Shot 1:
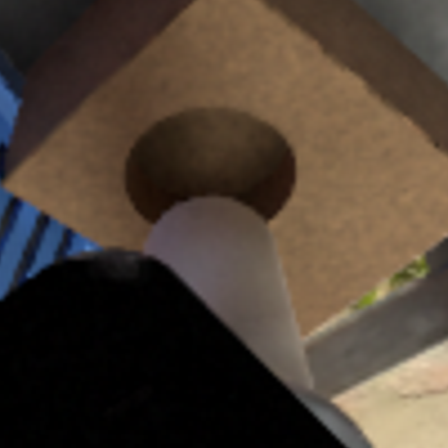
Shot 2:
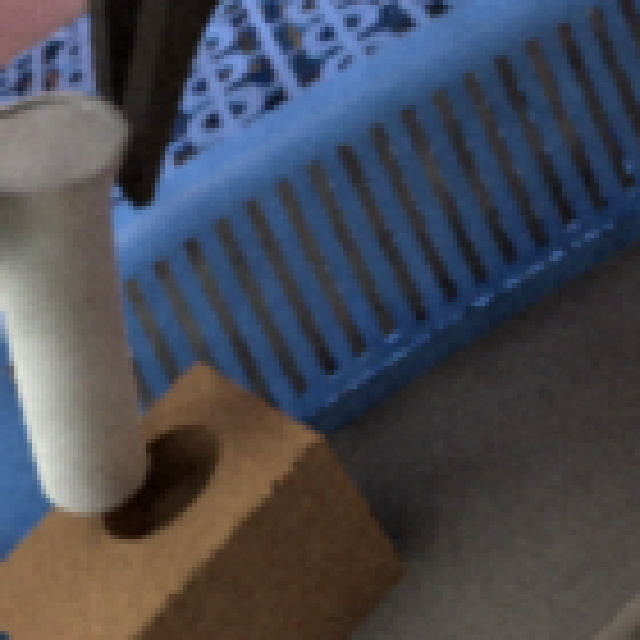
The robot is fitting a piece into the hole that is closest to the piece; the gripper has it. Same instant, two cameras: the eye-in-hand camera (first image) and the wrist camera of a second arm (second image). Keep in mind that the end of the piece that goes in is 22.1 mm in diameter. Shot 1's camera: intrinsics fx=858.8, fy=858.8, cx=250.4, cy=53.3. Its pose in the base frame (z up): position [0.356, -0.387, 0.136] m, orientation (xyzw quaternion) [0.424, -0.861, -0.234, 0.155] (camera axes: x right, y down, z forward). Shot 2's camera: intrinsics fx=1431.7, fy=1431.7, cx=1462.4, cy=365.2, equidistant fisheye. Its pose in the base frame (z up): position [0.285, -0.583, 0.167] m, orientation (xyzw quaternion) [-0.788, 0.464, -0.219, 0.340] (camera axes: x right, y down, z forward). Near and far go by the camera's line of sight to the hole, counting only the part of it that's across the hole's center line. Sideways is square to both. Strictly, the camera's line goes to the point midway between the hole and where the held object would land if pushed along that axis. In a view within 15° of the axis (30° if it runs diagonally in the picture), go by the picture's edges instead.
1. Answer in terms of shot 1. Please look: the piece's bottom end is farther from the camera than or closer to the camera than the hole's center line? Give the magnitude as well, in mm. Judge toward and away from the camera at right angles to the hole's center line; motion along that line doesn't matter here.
Farther, 12 mm
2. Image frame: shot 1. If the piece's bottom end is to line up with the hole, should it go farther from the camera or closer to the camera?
Closer
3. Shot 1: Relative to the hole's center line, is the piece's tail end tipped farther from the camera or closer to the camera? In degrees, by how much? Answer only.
Closer, 24°
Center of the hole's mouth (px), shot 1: [210, 177]
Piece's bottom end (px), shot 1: [210, 259]
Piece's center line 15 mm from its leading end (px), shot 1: [212, 298]
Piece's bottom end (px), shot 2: [95, 471]
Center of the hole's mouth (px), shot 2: [160, 480]
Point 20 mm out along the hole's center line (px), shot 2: [105, 396]
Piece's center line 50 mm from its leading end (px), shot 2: [51, 230]
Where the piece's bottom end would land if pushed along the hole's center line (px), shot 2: [111, 496]
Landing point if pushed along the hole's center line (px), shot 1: [209, 233]
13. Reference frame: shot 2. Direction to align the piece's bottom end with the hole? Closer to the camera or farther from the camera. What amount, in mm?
Closer, 8 mm
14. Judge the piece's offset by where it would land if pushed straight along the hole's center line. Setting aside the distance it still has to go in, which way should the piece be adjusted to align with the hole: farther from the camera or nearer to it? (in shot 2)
Nearer
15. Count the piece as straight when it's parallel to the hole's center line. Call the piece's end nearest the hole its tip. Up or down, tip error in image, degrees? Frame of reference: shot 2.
Down 19°
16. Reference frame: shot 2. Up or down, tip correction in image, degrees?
Up 19°
